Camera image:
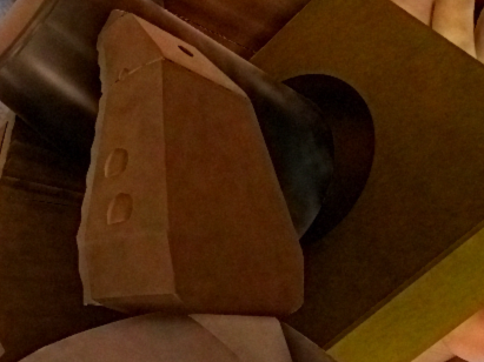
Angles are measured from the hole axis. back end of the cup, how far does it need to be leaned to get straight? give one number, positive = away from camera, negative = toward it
-5°
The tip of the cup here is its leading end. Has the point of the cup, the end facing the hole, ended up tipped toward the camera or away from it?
Toward the camera
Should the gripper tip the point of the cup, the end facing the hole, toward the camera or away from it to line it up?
Away from it
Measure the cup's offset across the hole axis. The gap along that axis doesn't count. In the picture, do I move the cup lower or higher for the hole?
Move it higher in the picture.
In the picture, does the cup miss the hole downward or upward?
It misses downward in the picture.
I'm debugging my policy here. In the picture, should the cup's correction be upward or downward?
Upward
